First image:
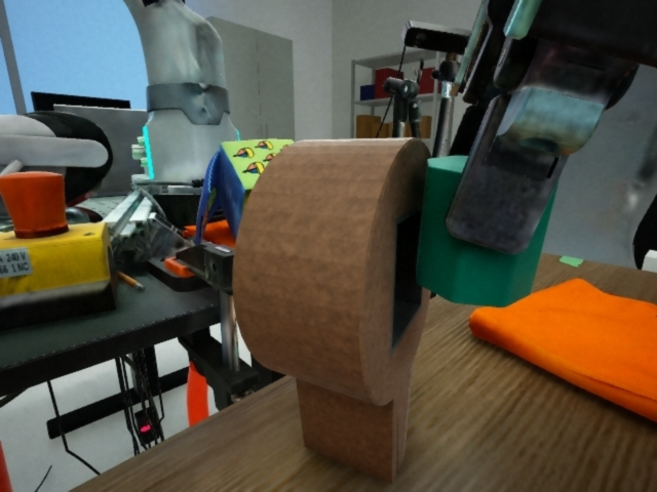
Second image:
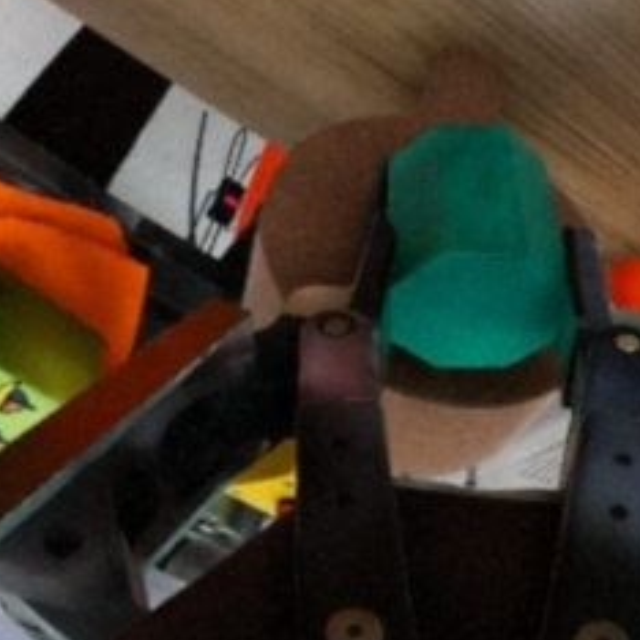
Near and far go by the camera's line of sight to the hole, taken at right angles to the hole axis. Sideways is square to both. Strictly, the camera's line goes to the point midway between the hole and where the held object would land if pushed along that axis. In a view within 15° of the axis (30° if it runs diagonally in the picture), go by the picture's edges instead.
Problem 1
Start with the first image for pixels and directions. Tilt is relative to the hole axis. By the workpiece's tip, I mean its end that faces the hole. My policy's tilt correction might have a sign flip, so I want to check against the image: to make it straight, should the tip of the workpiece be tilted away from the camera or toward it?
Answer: The tip should be tilted away from the camera.
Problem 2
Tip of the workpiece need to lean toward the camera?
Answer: No
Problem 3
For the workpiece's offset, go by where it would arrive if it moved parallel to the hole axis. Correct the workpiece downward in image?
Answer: Yes
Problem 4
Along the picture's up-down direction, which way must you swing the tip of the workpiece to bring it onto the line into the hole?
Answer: Upward
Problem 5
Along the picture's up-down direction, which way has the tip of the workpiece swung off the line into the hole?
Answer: Downward
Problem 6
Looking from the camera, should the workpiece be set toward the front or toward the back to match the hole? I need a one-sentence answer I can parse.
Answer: It should be set toward the back.
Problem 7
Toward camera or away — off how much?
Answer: 10.7 mm toward the camera.
